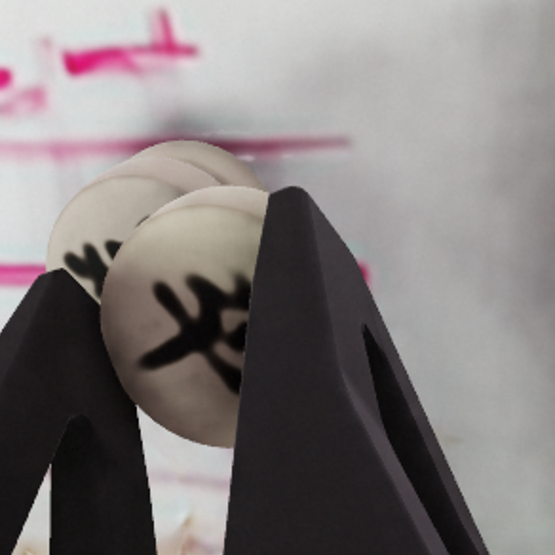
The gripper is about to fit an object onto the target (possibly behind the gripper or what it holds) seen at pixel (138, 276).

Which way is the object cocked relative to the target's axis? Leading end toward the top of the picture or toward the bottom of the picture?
Down
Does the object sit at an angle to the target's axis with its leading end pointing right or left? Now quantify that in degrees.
Right, 2°
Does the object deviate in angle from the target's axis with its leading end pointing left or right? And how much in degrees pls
Right, 2°
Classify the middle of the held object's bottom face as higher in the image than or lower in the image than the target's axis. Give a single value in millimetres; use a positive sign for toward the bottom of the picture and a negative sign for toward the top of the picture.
-4.0
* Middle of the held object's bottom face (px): (238, 298)
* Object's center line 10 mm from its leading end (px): (214, 327)
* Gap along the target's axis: 13.5 mm
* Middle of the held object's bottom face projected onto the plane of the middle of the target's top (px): (262, 258)
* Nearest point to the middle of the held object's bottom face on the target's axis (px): (103, 316)
